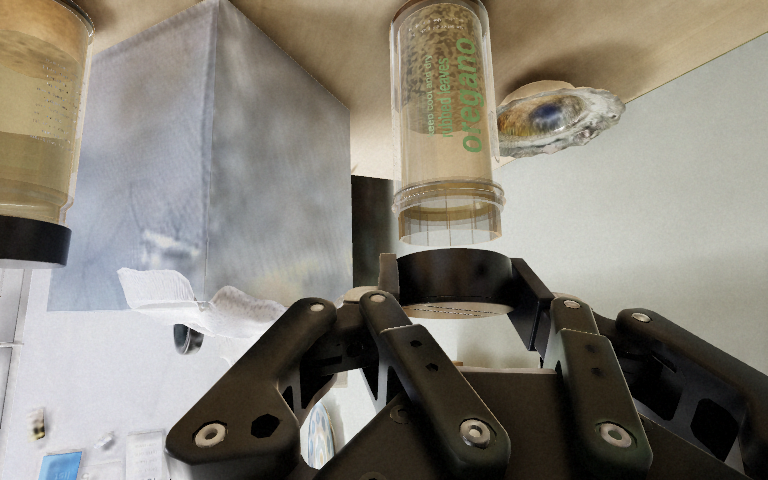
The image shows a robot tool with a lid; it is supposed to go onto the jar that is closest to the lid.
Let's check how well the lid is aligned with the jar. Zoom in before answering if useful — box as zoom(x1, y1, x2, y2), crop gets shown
zoom(310, 150, 530, 370)
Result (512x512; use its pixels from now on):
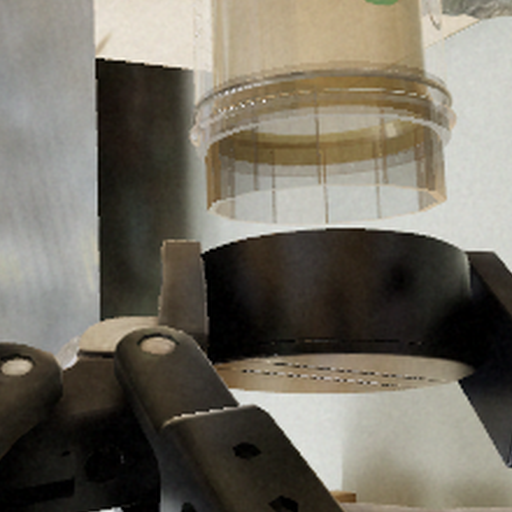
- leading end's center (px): (325, 268)
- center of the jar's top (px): (324, 207)
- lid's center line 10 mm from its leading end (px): (327, 322)
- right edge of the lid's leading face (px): (466, 263)
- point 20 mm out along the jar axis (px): (329, 316)
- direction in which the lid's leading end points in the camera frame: [0.01, -0.95, 0.32]
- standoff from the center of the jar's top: 11.3 mm
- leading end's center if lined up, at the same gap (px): (327, 268)

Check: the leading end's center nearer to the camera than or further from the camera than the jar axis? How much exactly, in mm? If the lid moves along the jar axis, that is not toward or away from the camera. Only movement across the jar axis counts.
Unclear from this view: probably between 7.0 mm nearer and 4.0 mm further. A closer look or another angle would help.

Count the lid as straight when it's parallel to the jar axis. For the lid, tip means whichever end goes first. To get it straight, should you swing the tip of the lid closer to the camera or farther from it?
closer

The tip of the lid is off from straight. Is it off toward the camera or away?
away
